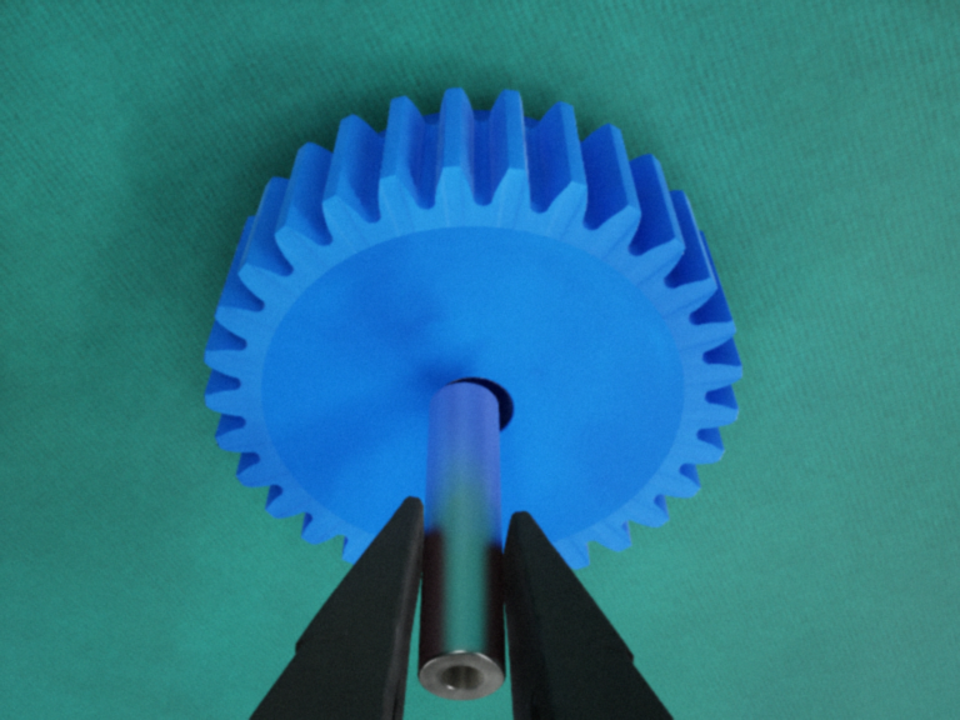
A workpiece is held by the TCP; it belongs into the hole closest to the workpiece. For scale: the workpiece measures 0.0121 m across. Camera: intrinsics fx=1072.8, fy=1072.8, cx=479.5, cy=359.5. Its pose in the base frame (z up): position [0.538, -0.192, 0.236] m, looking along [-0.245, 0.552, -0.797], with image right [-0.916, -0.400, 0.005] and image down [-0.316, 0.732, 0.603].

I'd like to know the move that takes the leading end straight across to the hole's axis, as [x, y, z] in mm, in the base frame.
[-4.0, 5.3, 0.0]

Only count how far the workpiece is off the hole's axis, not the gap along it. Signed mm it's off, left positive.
2 mm

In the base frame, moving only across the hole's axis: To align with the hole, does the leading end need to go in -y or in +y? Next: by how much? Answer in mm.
+y, 5 mm

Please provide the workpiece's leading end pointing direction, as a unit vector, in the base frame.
[0.03, -0.07, -1.00]

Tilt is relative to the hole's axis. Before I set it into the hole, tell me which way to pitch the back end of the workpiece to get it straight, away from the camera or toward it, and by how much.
Toward the camera by 4°

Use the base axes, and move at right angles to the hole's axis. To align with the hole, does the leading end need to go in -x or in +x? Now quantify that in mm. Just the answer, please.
-x, 4 mm

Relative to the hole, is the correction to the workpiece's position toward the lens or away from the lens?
Away from the lens
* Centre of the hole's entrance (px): (473,409)
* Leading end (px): (463,406)
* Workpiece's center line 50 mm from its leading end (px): (461,657)
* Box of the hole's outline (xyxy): [434, 379, 511, 438]
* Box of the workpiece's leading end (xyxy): [429, 380, 498, 430]
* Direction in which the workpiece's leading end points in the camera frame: [-0.01, -0.66, 0.75]
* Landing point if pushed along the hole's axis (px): (464,381)
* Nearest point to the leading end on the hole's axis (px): (473,434)
